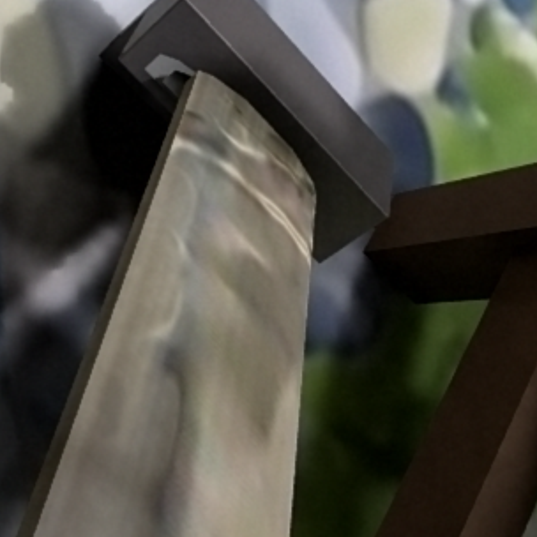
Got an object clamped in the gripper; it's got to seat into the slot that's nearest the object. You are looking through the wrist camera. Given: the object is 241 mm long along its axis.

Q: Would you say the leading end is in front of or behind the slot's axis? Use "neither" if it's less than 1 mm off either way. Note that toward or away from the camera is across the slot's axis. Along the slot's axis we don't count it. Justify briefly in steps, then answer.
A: Leading end at (257, 135), slot at (234, 133)
Gap along the axis ≈ 7.3 mm
Pushed straight in, it lands at (261, 123)
Its miss has a component of 18.1 px toward the viewer
Scale that way ≈ 3.36 px/mm
Offset = 18.1 / 3.36 = 5.4 mm
Answer: In front
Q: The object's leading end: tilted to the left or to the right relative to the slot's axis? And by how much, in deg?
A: Left, 2 degrees
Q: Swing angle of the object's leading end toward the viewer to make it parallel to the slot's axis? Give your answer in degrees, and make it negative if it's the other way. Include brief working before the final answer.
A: If it were straight, the object would be seen about 27° from end-on
It's seen about 23° from end-on
Its rear end leans 27 - 23 = 4° toward the viewer, so its leading end points away from the viewer
Answer: 4
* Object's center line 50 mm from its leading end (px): (240, 221)
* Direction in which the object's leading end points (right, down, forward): [0.14, -0.58, 0.80]
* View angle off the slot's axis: 28 degrees
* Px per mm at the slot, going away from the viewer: 3.3
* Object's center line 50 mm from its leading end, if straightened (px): (227, 235)
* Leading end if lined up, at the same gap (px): (230, 145)
